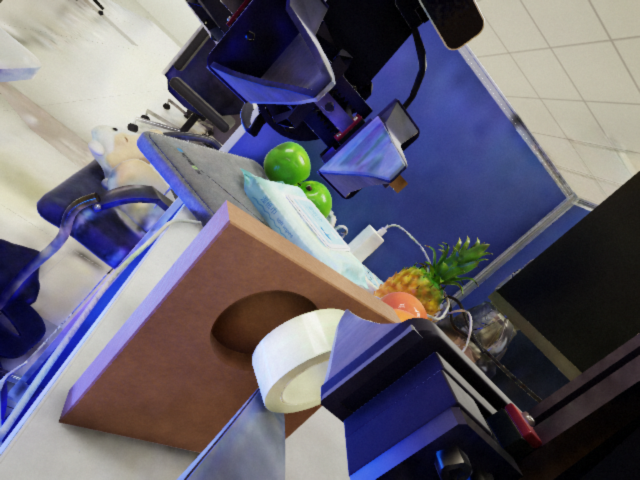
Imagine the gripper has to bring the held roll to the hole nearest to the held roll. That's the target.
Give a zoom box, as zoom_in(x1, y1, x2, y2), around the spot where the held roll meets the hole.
zoom_in(180, 180, 440, 440)
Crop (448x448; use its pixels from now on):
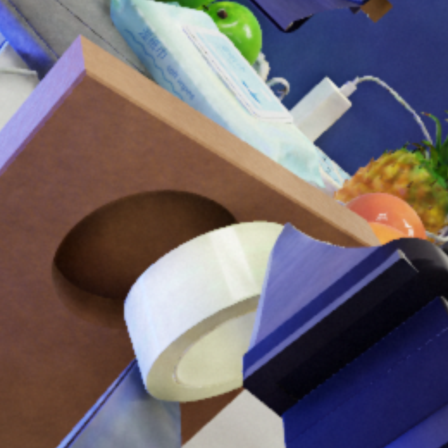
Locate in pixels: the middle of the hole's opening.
(151, 264)
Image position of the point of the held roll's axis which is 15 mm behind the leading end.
(239, 335)
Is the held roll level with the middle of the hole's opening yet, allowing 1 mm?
no
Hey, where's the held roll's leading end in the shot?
(215, 281)
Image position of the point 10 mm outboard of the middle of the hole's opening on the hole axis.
(158, 293)
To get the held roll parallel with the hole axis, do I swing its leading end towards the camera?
no
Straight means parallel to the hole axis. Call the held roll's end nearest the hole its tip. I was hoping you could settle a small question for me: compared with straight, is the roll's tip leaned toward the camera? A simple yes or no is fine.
Yes
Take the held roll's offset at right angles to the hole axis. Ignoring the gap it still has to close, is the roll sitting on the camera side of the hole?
Yes
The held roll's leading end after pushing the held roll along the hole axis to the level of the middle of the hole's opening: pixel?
(204, 246)
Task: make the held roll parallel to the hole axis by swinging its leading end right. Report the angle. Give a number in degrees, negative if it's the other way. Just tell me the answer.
7
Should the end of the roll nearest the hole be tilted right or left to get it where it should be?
right
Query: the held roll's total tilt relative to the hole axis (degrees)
15 degrees
